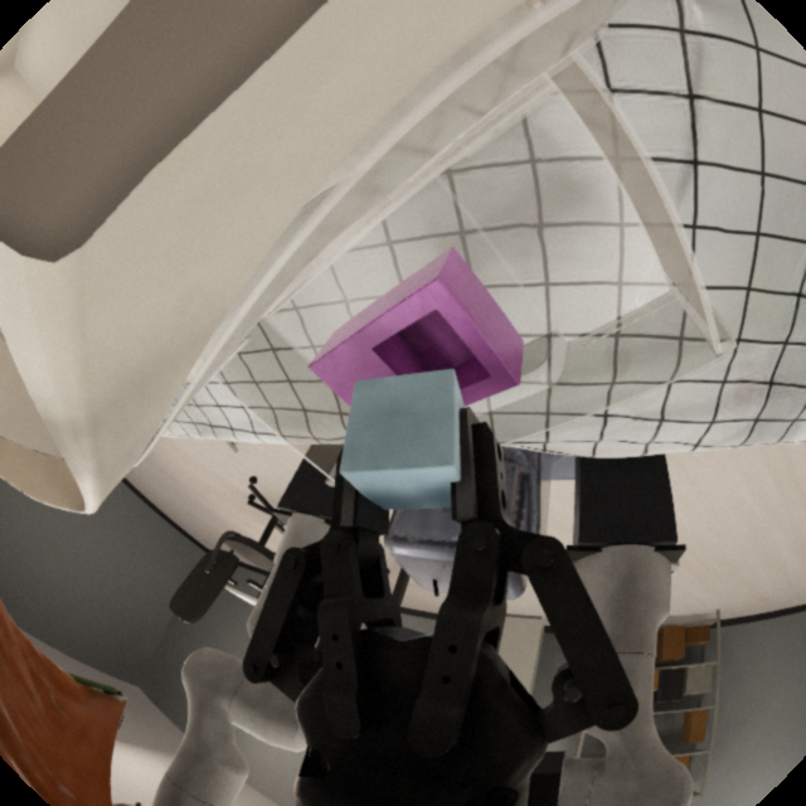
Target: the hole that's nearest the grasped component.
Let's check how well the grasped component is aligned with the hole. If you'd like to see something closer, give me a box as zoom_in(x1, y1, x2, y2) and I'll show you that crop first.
zoom_in(290, 240, 560, 510)
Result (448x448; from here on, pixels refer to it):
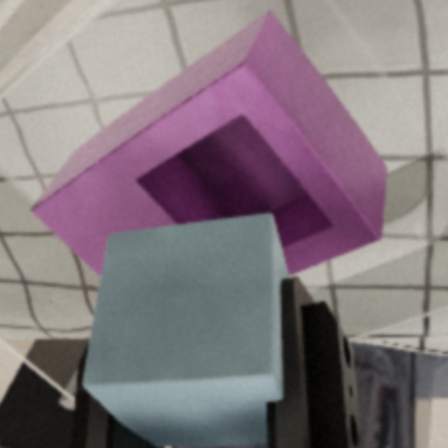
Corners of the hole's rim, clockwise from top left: (134, 179), (242, 113), (334, 226), (223, 273)
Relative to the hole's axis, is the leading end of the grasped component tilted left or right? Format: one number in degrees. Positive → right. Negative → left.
-14
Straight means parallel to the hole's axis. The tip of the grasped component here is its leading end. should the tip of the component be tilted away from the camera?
yes
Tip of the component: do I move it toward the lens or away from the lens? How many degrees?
Away from the lens, 7°
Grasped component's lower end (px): (208, 270)
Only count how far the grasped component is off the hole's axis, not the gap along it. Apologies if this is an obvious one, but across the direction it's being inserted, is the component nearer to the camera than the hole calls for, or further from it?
further
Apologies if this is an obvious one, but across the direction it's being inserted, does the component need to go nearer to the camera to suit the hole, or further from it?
nearer
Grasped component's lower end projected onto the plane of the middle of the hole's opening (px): (233, 207)
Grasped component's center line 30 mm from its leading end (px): (200, 395)
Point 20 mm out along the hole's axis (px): (211, 256)
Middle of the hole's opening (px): (232, 201)
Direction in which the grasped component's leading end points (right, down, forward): [0.07, -0.82, 0.57]
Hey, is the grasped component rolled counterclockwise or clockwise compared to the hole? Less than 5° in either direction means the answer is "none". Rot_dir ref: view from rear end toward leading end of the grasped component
Clockwise
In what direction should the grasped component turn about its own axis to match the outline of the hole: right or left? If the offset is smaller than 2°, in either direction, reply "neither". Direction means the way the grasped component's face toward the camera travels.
Left
